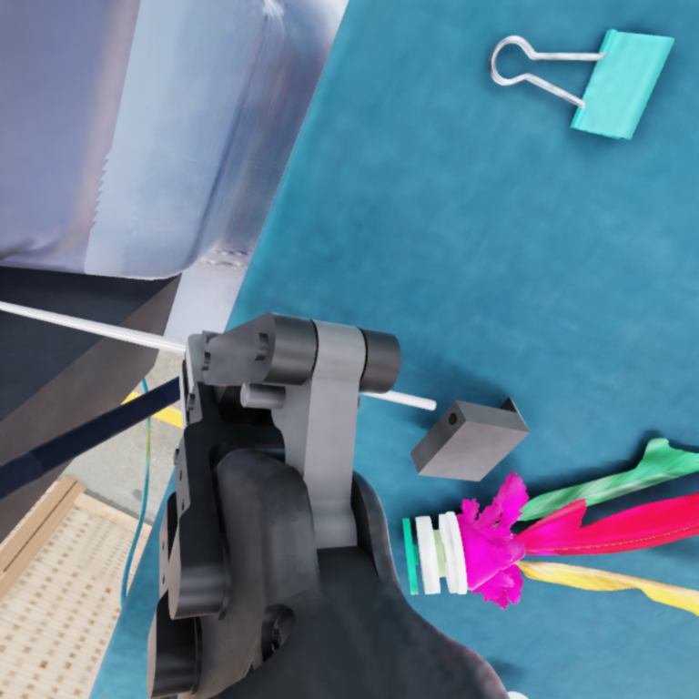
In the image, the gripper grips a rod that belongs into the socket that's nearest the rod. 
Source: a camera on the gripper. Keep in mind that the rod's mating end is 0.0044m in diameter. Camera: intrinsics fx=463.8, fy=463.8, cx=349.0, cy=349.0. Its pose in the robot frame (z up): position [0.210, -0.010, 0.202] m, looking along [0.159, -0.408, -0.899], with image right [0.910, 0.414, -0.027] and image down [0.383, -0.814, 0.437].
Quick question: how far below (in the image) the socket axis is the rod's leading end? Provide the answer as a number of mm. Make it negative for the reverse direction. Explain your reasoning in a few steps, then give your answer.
Leading end at (434, 405), socket at (452, 418)
Gap along the axis ≈ 5.9 mm
Pushed straight in, it lands at (444, 407)
Its miss has a component of 9.4 px toward the top of the picture
Scale that way ≈ 2.28 px/mm
Offset = 9.4 / 2.28 = 4.1 mm
Final answer: -4.1
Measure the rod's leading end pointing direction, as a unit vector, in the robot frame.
[0.98, 0.08, -0.17]
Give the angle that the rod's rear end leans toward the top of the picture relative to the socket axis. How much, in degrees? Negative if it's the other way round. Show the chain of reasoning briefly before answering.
Leading end at (434, 405)
50 mm back along its center line: (327, 381)
If it were straight, that would be at (335, 386)
The difference has a component of 4.0 px toward the top of the picture
At about 2.49 px/mm, that's 4.0 / 2.49 = 1.6 mm
Its rear end leans asin(1.6 / 50) = 2° that way, so its leading end points toward the bottom of the picture
Final answer: 2
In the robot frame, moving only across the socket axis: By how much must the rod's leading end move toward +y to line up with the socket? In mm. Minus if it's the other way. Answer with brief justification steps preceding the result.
Move toward the bottom of the picture ≈ 4.1 mm, along [0.19, -0.83, 0.52]
Move further from the camera ≈ -6.5 mm, along [-0.29, -0.55, -0.78]
y: 4.1 × -0.83 + -6.5 × -0.55 = 0.2 mm
Final answer: 0.2
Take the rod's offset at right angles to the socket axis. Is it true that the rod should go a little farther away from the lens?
No
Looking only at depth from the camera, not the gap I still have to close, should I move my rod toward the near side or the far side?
Toward the near side.
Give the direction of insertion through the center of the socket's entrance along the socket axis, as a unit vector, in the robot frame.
[0.94, 0.00, -0.34]
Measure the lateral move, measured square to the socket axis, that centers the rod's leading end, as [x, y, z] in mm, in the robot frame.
[2.7, 0.2, 7.2]
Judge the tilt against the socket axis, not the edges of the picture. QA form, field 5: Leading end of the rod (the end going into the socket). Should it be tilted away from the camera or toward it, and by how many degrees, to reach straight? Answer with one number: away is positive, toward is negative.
11°
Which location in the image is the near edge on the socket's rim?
(456, 419)
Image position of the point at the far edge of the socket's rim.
(448, 418)
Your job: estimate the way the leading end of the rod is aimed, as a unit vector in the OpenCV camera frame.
[0.93, 0.24, 0.28]
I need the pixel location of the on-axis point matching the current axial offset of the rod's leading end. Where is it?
(442, 417)
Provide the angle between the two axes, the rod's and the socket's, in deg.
11 deg
